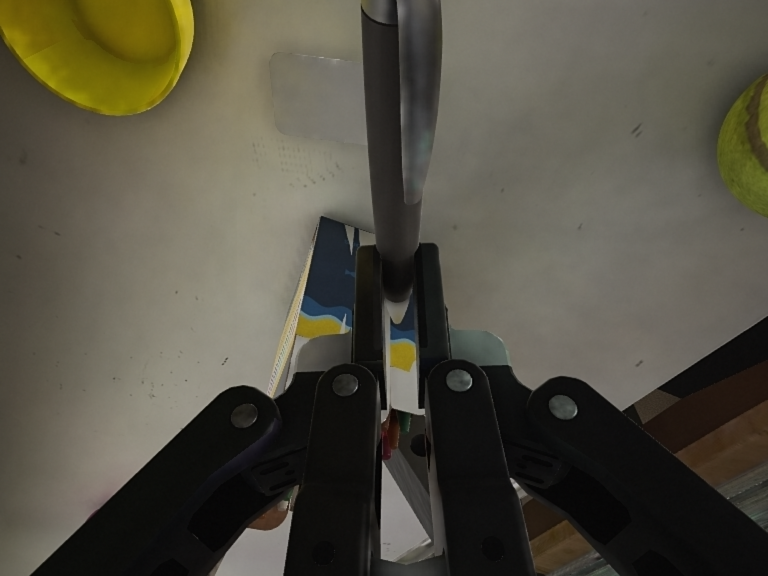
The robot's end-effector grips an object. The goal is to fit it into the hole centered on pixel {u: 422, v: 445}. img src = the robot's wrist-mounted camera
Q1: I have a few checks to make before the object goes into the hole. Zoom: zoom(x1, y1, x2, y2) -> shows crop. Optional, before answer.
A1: zoom(190, 126, 640, 576)
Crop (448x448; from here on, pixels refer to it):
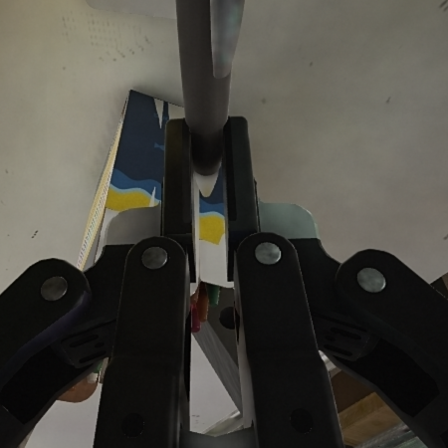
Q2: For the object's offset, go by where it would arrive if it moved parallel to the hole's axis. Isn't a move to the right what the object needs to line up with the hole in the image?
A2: Yes
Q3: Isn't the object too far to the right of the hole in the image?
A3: No
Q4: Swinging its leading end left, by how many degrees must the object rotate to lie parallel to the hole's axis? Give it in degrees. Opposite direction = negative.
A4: -1
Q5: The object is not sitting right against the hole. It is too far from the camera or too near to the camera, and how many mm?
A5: Too near to the camera, by 11 mm.
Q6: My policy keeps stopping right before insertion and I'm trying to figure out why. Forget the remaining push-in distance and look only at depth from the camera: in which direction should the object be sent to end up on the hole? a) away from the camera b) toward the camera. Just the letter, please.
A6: a
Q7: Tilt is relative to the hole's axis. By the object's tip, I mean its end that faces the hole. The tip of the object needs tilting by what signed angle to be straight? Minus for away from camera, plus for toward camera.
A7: +23°
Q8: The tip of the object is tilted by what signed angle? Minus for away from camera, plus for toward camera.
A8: -23°
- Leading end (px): (206, 193)
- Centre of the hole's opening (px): (231, 317)
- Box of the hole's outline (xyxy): [218, 306, 244, 329]
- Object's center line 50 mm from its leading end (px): (204, 120)
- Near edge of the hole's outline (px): (231, 329)
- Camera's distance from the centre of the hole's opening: 25.1 cm
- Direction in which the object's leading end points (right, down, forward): [0.03, 0.43, 0.90]
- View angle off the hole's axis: 31°
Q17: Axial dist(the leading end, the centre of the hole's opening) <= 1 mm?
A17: No
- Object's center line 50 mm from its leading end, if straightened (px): (206, 67)
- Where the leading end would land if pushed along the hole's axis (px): (205, 335)
